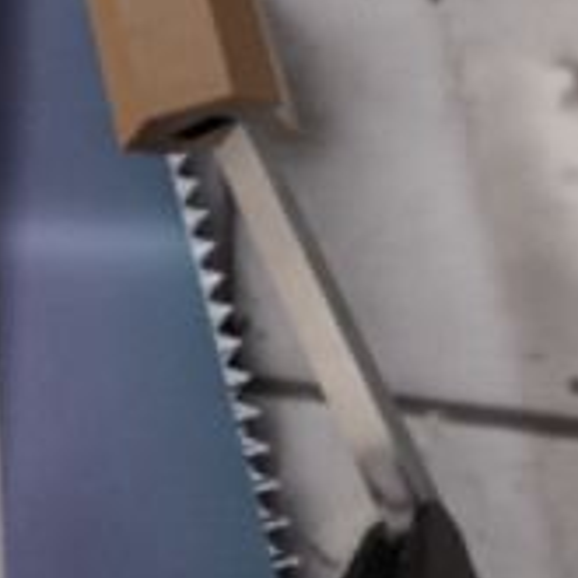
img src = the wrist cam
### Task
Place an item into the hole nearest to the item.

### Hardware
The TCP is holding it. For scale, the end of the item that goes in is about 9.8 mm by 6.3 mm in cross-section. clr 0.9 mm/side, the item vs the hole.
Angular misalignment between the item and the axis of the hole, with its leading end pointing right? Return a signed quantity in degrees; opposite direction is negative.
-9
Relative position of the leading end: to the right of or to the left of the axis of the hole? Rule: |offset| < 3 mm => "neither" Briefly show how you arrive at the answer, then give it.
Leading end at (236, 136), hole at (202, 128)
Gap along the axis ≈ 5.0 mm
Pushed straight in, it lands at (230, 113)
Its miss has a component of 31.4 px right
Scale that way ≈ 5.0 px/mm
Offset = 31.4 / 5.0 = 6.3 mm
Answer: right
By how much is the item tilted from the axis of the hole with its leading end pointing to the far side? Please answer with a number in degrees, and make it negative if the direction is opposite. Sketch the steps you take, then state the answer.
If it were straight, the item would be seen about 75° from end-on
It's seen about 64° from end-on
Its tail end leans 75 - 64 = 11° to the near side, so its leading end points to the far side
Answer: +11
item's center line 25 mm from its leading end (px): (289, 247)
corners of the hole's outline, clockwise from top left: (168, 137), (211, 116), (235, 119), (193, 139)
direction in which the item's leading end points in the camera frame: [-0.39, -0.80, 0.46]
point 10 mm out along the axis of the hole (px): (214, 174)
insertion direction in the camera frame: [-0.25, -0.92, 0.30]
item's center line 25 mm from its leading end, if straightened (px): (270, 260)
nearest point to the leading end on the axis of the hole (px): (207, 151)
